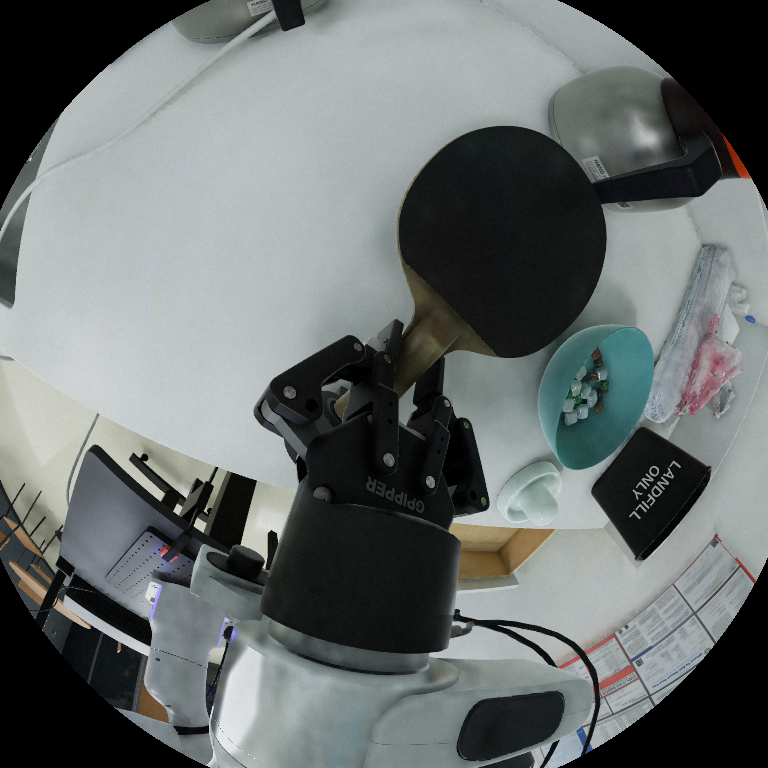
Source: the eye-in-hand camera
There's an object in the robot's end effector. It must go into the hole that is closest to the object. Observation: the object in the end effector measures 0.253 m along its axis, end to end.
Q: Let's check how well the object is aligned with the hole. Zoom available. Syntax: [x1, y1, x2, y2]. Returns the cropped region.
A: [270, 280, 510, 520]
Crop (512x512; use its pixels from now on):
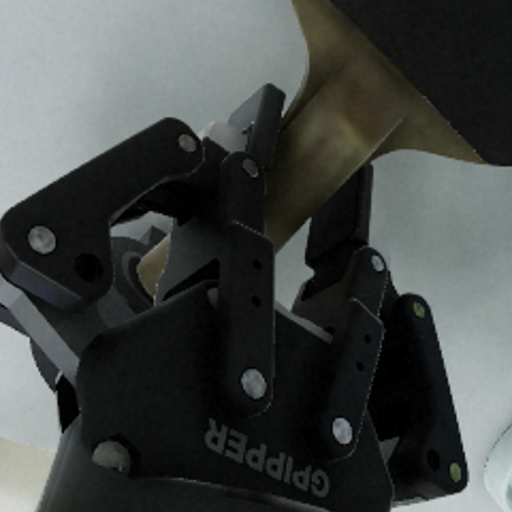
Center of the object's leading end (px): [174, 297]
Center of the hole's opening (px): [170, 295]
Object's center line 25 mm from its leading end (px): [223, 244]
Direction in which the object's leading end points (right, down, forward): [-0.66, 0.71, 0.26]
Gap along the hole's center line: 3.6 mm
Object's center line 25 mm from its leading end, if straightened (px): [224, 244]
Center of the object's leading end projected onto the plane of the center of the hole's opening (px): [167, 304]
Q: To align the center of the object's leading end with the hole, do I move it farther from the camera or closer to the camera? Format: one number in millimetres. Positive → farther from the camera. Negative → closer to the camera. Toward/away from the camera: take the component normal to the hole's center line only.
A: 7.6
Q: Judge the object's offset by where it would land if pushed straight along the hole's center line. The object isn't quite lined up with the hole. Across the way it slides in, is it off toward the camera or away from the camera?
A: toward
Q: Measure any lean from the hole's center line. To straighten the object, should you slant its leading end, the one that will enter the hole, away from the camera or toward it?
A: toward
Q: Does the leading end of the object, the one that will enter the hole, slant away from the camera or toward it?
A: away
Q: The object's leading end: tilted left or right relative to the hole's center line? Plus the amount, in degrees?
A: 0 degrees
